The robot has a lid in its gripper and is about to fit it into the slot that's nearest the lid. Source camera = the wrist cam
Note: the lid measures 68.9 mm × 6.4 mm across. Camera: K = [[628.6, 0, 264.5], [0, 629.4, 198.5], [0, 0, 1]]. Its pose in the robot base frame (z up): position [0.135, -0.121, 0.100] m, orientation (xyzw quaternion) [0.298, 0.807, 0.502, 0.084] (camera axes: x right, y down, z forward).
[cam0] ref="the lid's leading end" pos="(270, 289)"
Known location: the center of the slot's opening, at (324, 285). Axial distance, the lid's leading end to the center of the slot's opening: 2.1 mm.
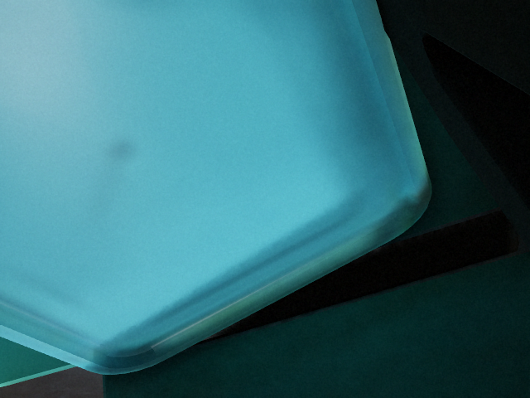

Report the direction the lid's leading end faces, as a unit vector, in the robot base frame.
[0.25, 0.97, 0.05]
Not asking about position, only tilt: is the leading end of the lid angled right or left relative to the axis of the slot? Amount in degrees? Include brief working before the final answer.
Leading end at (270, 289)
50 mm back along its center line: (129, 155)
If it were straight, that would be at (136, 169)
The difference has a component of 8.9 px left
At about 7.37 px/mm, that's 8.9 / 7.37 = 1.2 mm
Its rear end leans asin(1.2 / 50) = 1° that way, so its leading end points right
Answer: right, 1 degree
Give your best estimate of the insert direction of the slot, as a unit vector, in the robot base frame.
[0.27, 0.96, 0.00]
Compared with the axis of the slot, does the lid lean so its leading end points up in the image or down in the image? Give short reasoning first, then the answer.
Leading end at (270, 289)
50 mm back along its center line: (129, 155)
If it were straight, that would be at (136, 169)
The difference has a component of 16.3 px up in the image
At about 7.23 px/mm, that's 16.3 / 7.23 = 2.3 mm
Its rear end leans asin(2.3 / 50) = 3° that way, so its leading end points down in the image
Answer: down
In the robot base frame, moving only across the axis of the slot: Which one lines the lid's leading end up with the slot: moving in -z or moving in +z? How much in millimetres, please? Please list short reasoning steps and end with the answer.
Move right ≈ 9.9 mm, along [-0.95, 0.26, 0.17]
Move down in the image ≈ -0.4 mm, along [0.17, -0.05, 0.98]
z: 9.9 × 0.17 + -0.4 × 0.98 = 1.3 mm
Answer: +z, 1.3 mm
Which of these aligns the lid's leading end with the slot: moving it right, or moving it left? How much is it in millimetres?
right, 9.9 mm
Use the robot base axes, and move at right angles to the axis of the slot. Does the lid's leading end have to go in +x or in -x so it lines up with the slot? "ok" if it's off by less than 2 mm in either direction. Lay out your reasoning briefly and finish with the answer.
Move right ≈ 9.9 mm, along [-0.95, 0.26, 0.17]
Move down in the image ≈ -0.4 mm, along [0.17, -0.05, 0.98]
x: 9.9 × -0.95 + -0.4 × 0.17 = -9.5 mm
Answer: -x
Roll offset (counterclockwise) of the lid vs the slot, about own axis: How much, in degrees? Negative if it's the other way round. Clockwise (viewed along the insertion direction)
12
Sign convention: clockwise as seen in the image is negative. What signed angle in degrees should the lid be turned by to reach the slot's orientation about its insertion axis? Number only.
-12
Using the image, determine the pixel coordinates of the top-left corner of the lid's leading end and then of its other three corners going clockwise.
(137, 344), (400, 203), (417, 230), (145, 373)
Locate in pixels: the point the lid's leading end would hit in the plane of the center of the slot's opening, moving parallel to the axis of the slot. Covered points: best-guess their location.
(274, 293)
